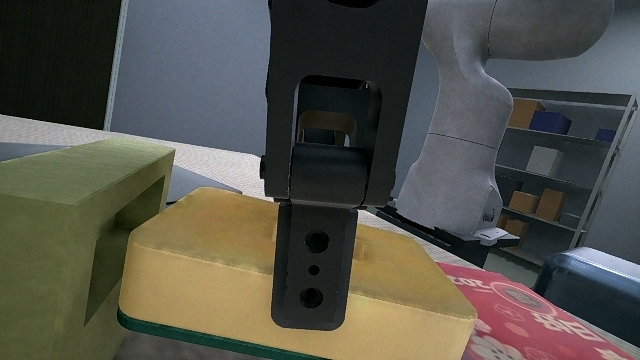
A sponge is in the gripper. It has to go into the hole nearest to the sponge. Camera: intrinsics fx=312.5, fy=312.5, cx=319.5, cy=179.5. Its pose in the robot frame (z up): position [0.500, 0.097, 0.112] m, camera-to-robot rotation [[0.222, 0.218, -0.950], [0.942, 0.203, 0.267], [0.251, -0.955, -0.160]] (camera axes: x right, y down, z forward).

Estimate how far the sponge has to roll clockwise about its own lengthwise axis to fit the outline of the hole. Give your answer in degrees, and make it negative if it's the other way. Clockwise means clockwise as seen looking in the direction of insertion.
2
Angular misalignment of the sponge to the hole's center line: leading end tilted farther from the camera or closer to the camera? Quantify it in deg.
farther, 10°
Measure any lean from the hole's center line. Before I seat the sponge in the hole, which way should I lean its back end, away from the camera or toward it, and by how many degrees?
Away from the camera, by 10 degrees.
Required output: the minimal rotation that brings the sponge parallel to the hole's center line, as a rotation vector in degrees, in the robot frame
[0, 0, 11]
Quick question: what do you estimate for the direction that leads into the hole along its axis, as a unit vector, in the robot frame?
[0.00, -1.00, 0.00]
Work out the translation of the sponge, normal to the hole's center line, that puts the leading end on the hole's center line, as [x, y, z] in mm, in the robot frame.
[0.6, 0.0, 1.0]
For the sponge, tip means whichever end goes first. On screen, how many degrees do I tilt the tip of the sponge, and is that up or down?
5°, down
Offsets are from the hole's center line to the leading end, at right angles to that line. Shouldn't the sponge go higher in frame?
Yes
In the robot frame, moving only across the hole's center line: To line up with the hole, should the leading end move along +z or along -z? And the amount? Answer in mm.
+z, 1.0 mm
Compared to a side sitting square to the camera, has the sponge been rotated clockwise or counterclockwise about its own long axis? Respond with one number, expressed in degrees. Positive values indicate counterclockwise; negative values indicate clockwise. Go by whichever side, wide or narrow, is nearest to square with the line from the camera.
27
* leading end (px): [165, 236]
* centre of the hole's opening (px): [135, 230]
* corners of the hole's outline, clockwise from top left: [98, 227], [165, 173], [155, 231], [83, 328]
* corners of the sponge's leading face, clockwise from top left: [124, 232], [199, 185], [189, 238], [111, 317]
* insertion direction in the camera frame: [-0.94, -0.20, -0.27]
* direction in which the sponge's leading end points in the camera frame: [-0.97, -0.25, -0.08]
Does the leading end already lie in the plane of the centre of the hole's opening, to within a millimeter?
no
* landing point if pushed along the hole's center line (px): [135, 232]
